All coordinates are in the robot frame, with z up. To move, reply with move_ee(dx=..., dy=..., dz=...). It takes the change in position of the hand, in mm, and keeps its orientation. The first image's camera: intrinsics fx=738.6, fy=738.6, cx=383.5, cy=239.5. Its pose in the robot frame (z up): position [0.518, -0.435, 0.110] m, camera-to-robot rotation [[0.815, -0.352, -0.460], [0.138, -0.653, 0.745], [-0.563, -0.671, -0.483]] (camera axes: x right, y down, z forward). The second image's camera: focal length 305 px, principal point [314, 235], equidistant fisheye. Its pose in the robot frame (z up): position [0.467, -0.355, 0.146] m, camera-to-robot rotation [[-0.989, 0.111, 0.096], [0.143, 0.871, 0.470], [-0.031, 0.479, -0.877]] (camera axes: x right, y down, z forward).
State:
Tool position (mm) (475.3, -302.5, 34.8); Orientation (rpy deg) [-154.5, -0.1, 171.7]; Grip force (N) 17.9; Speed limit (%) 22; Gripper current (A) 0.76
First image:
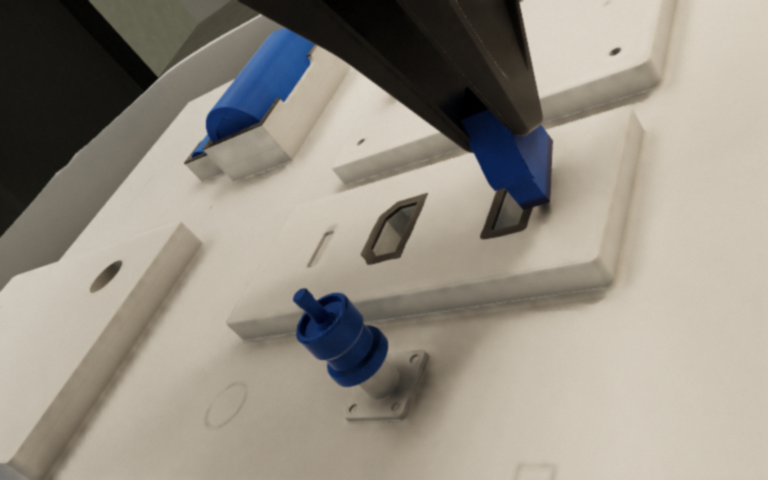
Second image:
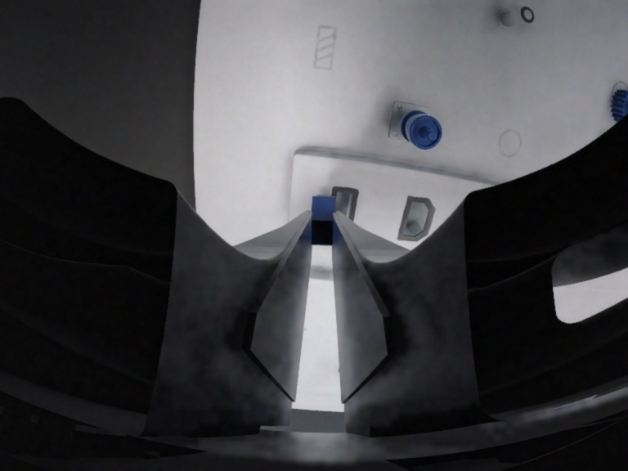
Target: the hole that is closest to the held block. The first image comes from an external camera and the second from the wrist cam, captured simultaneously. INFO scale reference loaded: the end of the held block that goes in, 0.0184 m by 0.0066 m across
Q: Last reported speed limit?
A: 22%
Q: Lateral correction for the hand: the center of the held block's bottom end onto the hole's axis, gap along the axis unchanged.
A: move_ee(dx=-8.4, dy=1.7, dz=0.0)
